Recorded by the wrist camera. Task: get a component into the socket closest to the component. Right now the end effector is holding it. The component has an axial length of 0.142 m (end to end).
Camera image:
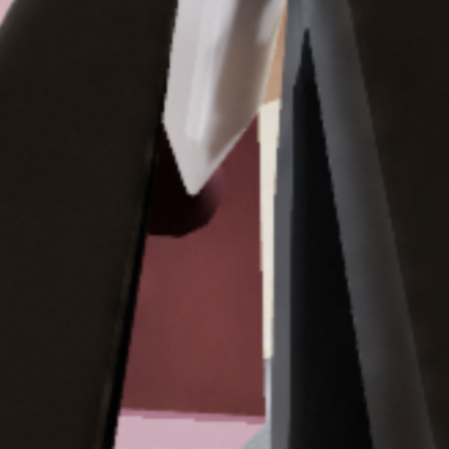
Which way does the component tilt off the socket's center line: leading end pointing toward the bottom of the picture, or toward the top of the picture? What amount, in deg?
4° down
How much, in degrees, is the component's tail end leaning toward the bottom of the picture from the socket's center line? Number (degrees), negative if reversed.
-4
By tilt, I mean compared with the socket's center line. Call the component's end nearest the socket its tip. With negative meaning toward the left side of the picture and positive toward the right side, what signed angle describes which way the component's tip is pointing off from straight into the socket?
+10°
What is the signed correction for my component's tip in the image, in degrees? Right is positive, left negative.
-10°
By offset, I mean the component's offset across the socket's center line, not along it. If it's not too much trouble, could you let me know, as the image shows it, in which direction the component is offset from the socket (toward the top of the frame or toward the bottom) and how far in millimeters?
Toward the bottom of the frame, 7 mm
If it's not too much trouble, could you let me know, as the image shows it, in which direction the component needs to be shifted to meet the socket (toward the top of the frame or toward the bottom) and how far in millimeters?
Toward the top of the frame, 7 mm
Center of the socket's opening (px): (166, 179)
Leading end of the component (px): (192, 189)
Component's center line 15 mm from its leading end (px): (208, 96)
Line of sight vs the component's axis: 27°
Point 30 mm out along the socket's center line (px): (263, 26)
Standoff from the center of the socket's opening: 15 mm
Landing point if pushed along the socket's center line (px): (147, 256)
